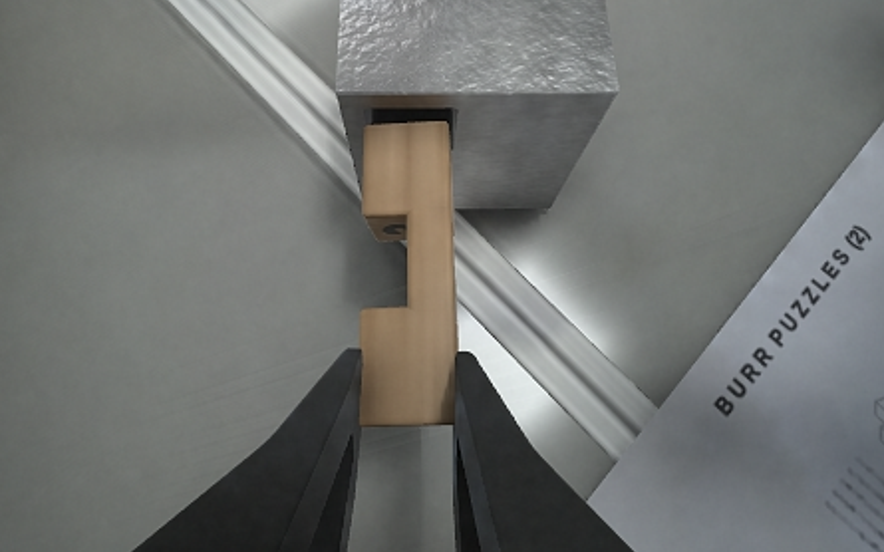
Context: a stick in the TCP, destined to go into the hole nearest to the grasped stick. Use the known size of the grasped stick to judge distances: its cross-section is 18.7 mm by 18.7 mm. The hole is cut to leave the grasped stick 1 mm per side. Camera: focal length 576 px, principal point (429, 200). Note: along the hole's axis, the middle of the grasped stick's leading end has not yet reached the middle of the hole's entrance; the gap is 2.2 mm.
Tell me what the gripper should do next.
Roll the stick 5° clockwise, as seen from its rear end. Then push it straight in.
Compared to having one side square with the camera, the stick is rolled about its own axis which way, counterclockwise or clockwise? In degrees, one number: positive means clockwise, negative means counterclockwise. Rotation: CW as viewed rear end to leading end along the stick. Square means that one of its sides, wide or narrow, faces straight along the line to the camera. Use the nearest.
-6
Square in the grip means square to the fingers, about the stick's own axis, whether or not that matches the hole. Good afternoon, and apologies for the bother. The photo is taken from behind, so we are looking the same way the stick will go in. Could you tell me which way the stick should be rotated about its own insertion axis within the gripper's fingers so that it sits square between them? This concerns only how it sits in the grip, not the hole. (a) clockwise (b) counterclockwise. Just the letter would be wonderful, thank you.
a
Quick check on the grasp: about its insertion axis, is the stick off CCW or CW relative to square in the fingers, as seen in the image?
CCW
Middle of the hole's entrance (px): (411, 131)
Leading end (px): (410, 140)
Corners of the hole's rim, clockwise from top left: (362, 108), (458, 107), (453, 151), (370, 151)
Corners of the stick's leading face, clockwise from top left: (362, 123), (448, 118), (451, 155), (376, 159)
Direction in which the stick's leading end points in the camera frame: [-0.02, -0.93, 0.36]
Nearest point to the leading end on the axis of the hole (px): (411, 139)
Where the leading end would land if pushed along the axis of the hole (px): (410, 132)
